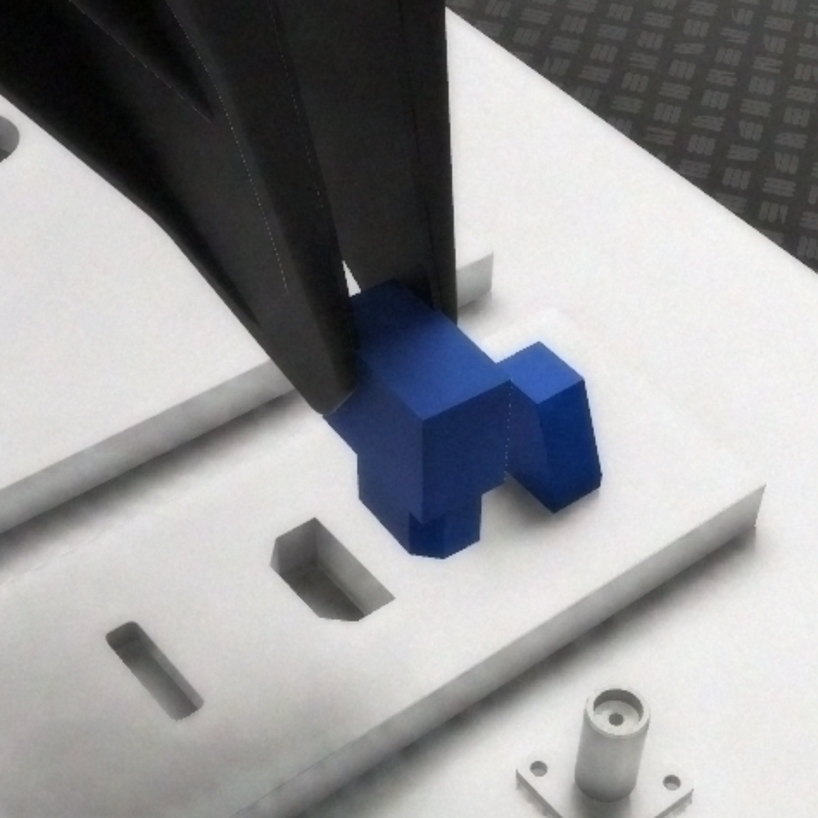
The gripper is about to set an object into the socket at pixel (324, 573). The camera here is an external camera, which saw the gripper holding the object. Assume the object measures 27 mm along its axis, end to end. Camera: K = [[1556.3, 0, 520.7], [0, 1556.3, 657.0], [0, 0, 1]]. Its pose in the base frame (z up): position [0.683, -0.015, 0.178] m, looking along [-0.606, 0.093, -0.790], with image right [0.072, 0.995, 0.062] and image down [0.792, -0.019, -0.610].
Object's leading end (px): (412, 512)
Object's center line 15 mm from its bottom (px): (412, 422)
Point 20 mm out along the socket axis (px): (318, 470)
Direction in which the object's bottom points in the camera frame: [-0.06, 0.61, 0.79]
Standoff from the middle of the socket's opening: 22.1 mm
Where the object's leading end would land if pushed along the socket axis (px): (411, 624)
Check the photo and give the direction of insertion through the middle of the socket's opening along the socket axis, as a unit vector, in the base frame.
[0.00, 0.00, -1.00]
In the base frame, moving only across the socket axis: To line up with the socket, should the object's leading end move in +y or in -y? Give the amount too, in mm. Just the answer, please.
11.5 mm -y
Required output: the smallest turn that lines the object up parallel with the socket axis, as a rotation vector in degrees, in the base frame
[0, 0, 0]
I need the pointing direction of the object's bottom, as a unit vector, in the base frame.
[0.00, 0.01, -1.00]
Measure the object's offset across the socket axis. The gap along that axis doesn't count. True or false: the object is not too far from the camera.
True
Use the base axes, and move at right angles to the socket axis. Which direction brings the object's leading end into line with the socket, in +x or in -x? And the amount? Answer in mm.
9.3 mm -x
